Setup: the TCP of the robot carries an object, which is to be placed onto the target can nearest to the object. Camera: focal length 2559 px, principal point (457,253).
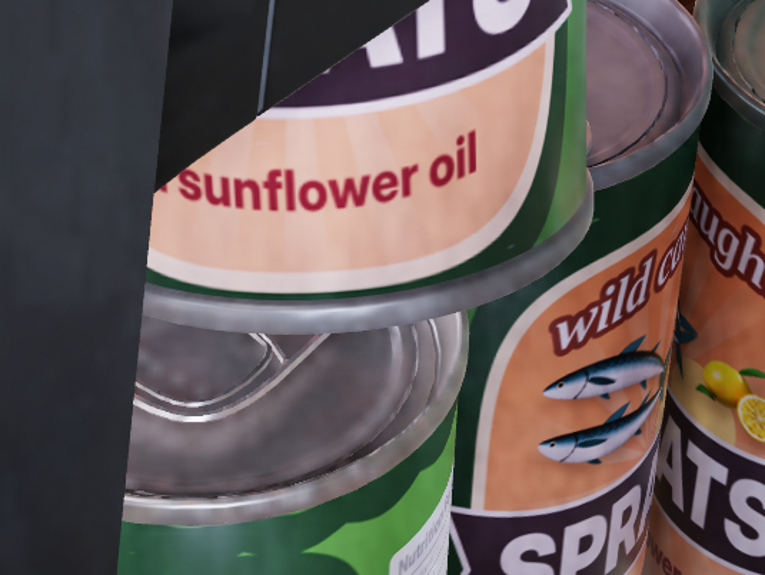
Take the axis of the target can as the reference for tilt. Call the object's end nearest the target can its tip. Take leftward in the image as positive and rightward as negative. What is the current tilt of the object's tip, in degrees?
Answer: -3.2°
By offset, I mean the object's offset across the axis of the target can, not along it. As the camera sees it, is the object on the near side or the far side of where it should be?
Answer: the far side
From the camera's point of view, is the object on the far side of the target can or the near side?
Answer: The far side
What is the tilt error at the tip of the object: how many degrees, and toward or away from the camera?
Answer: 12.4° toward the camera
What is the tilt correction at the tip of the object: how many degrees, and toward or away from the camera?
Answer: 12.4° away from the camera
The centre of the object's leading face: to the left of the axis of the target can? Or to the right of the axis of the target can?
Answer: Right
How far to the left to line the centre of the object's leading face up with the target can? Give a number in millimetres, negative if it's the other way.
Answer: 12
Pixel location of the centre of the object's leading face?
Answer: (318,213)
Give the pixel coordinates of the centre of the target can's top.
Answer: (195,318)
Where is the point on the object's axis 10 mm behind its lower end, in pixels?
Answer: (314,117)
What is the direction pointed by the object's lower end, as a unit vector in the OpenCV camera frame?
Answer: [0.02, 0.91, 0.42]
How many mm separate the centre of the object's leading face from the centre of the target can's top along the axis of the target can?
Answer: 9 mm
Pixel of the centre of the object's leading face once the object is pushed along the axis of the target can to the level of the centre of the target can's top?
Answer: (317,285)
